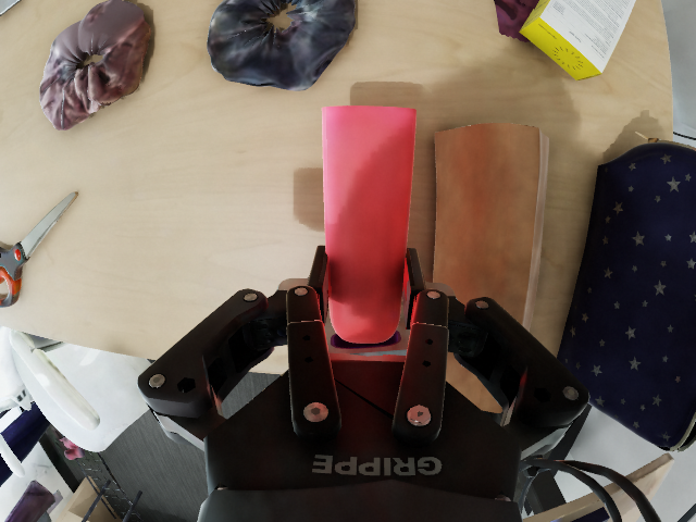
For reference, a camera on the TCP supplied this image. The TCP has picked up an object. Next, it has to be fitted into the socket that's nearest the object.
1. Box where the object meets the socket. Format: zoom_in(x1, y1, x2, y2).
zoom_in(180, 60, 550, 430)
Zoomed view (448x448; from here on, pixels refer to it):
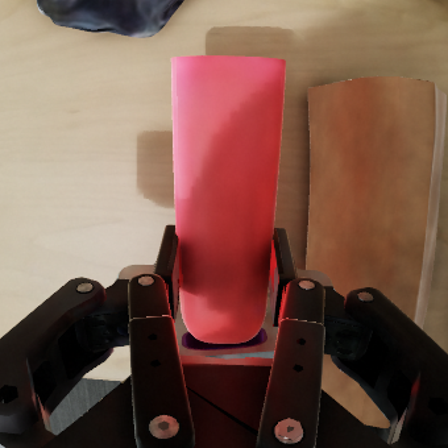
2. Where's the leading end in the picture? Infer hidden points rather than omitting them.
x=223, y=337
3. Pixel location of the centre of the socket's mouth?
x=224, y=337
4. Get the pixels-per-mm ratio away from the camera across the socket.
1.1
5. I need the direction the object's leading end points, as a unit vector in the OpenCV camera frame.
[-0.01, 0.94, 0.34]
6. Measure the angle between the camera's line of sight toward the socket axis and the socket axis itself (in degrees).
60 deg
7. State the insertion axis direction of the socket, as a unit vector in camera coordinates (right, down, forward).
[0.07, 0.95, 0.29]
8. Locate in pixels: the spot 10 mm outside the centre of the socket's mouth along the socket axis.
x=223, y=318
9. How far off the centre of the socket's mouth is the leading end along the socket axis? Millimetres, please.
4 mm
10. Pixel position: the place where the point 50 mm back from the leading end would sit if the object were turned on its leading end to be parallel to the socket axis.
x=216, y=228
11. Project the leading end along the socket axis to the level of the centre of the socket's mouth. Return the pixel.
x=224, y=344
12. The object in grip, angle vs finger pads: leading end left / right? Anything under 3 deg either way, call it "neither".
neither
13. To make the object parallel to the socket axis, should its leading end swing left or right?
Right
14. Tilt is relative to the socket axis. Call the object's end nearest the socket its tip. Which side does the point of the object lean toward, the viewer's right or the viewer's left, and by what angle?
The viewer's left, 5°
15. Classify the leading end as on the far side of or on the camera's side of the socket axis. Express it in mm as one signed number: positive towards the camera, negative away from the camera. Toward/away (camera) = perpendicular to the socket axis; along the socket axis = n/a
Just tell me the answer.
7
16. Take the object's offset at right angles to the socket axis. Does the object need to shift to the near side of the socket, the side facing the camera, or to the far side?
far
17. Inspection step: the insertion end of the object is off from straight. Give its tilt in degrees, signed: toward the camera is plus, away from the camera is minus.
-3°
